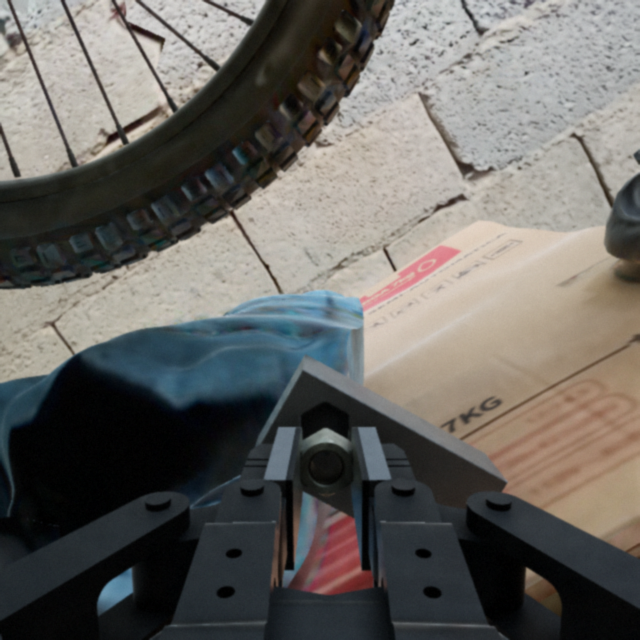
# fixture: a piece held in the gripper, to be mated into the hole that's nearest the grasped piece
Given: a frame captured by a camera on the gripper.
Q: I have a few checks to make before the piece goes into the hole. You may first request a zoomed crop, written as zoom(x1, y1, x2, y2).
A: zoom(240, 350, 410, 520)
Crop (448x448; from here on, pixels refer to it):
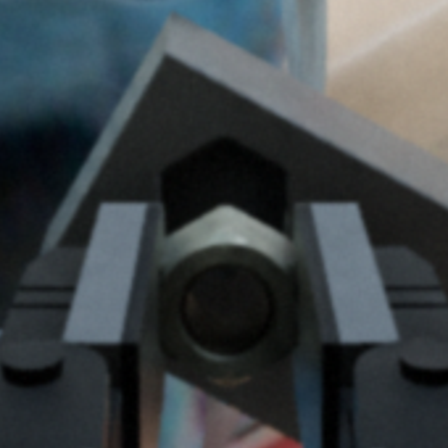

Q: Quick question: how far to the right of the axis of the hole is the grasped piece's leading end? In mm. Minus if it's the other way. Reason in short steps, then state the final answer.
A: Leading end at [226, 276], hole at [223, 207]
Gap along the axis ≈ 28.5 mm
Pushed straight in, it lands at [224, 193]
Its miss has a component of 1.6 px to the right
Scale that way ≈ 7.59 px/mm
Offset = 1.6 / 7.59 = 0.2 mm
=> 0.2

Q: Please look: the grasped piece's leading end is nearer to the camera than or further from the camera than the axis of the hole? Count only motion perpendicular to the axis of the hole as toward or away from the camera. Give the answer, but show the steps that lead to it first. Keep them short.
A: Leading end at [226, 276], hole at [223, 207]
Gap along the axis ≈ 28.5 mm
Pushed straight in, it lands at [224, 193]
Its miss has a component of 13.8 px nearer to the camera
Scale that way ≈ 7.32 px/mm
Offset = 13.8 / 7.32 = 1.9 mm
=> nearer

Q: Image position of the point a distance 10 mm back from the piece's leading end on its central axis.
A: [227, 308]

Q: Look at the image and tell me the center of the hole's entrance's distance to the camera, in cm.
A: 19.0 cm

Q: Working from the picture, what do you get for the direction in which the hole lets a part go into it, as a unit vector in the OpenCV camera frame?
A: [0.00, -0.13, 0.99]

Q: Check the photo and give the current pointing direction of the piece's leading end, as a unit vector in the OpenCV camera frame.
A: [0.00, -0.08, 1.00]

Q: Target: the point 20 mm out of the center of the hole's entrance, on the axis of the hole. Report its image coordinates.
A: [224, 264]

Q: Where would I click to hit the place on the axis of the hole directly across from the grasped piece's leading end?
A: [224, 292]
